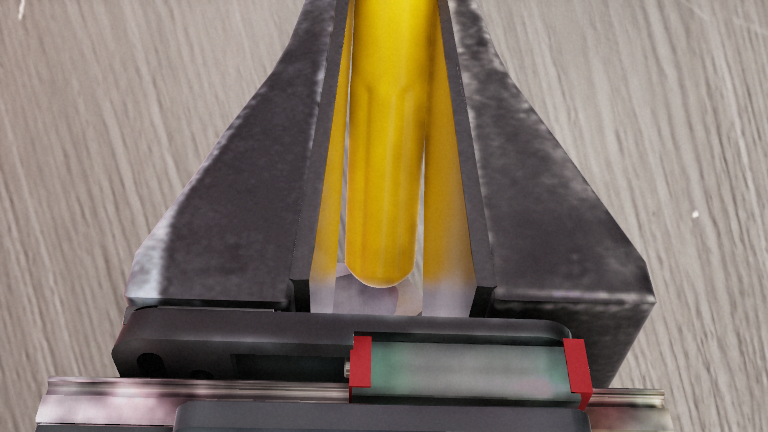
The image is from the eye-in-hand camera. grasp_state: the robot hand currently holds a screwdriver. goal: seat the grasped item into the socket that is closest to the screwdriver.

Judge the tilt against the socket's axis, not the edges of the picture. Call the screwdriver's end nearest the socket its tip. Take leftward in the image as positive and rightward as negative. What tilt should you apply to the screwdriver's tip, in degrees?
-4.0°
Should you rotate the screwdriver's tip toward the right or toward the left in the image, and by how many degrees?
Toward the right, 4.0°
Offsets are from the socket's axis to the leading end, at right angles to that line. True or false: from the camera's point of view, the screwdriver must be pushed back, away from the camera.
False
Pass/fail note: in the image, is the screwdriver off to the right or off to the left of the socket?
Off to the right
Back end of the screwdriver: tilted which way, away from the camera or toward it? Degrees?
Away from the camera, 3.7°
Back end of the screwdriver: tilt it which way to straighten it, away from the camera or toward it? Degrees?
Toward the camera, 3.7°
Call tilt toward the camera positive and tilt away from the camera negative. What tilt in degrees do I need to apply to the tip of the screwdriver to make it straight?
-3.7°
